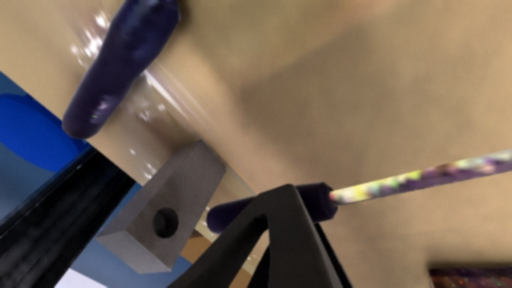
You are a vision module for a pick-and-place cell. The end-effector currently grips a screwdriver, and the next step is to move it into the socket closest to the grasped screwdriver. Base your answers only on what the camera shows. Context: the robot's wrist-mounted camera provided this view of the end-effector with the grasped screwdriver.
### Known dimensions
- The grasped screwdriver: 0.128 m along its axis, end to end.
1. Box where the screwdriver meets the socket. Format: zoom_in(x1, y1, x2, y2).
zoom_in(150, 160, 270, 280)
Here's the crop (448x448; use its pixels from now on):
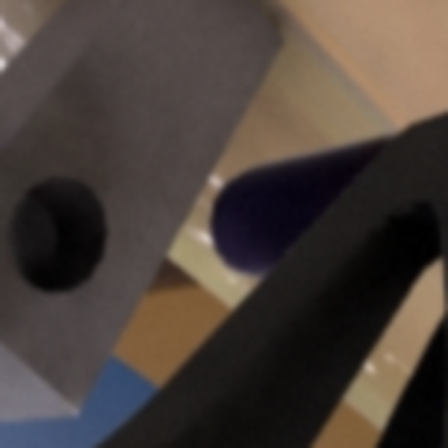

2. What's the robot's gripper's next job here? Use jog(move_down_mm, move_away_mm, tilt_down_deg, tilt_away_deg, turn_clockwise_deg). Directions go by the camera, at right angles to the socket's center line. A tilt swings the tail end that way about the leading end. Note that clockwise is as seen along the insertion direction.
jog(-4.2, -2.9, 0, 5, 0)
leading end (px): [242, 225]
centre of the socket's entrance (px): [60, 233]
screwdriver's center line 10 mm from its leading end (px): [300, 213]
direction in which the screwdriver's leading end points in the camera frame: [-0.77, 0.32, 0.55]
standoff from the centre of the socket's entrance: 31 mm
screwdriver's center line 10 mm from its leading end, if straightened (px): [304, 211]
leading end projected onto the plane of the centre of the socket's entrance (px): [81, 260]
